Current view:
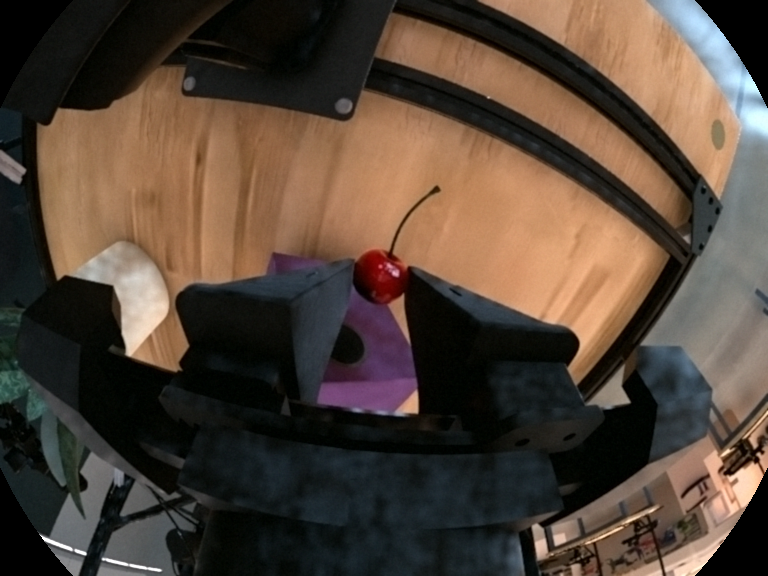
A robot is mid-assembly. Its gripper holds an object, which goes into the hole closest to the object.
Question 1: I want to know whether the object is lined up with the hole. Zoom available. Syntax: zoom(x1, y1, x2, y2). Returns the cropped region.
zoom(260, 150, 530, 420)
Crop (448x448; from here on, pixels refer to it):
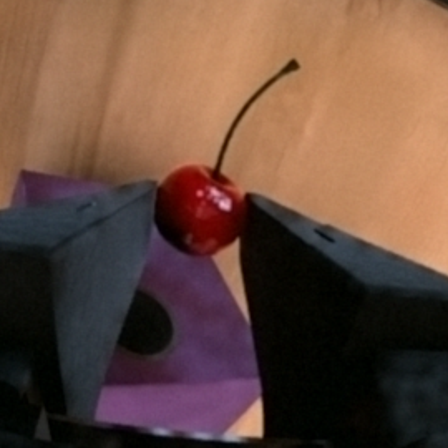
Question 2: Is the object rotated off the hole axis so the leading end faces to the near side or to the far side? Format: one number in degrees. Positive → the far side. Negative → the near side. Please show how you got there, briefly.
If it were straight, the object would be seen about 58° from end-on
It's seen about 66° from end-on
Its rear end leans 66 - 58 = 8° to the far side, so its leading end points to the near side
Answer: -8
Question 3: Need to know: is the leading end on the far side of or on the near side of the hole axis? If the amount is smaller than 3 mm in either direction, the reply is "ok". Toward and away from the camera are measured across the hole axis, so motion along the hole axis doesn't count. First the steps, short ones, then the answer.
Leading end at [180, 244], hole at [136, 319]
Gap along the axis ≈ 31.7 mm
Pushed straight in, it lands at [134, 323]
Its miss has a component of 5.0 px to the near side
Scale that way ≈ 2.26 px/mm
Offset = 5.0 / 2.26 = 2.2 mm
Answer: ok
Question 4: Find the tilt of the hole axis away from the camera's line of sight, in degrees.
48
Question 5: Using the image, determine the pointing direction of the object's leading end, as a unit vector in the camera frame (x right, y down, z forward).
[-0.47, 0.81, 0.35]
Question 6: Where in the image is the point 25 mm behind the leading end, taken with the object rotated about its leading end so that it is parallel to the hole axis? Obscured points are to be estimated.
[226, 164]
